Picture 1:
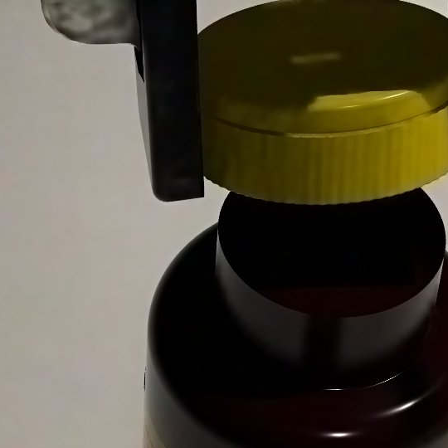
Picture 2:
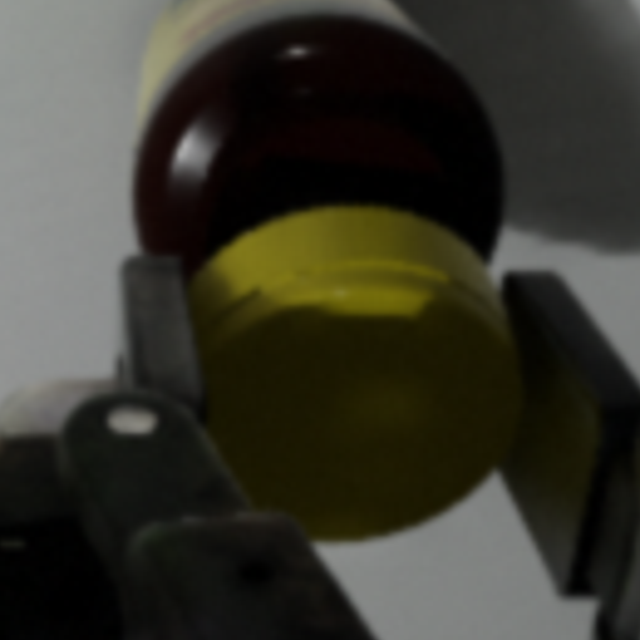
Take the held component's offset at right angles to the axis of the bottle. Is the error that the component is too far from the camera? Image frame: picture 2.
Yes
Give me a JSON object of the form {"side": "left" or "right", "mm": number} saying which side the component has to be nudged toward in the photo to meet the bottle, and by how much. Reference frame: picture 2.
{"side": "right", "mm": 4}
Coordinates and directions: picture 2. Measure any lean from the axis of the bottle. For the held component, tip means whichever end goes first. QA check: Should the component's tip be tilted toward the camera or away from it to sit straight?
The tip should be tilted 19° away from the camera.
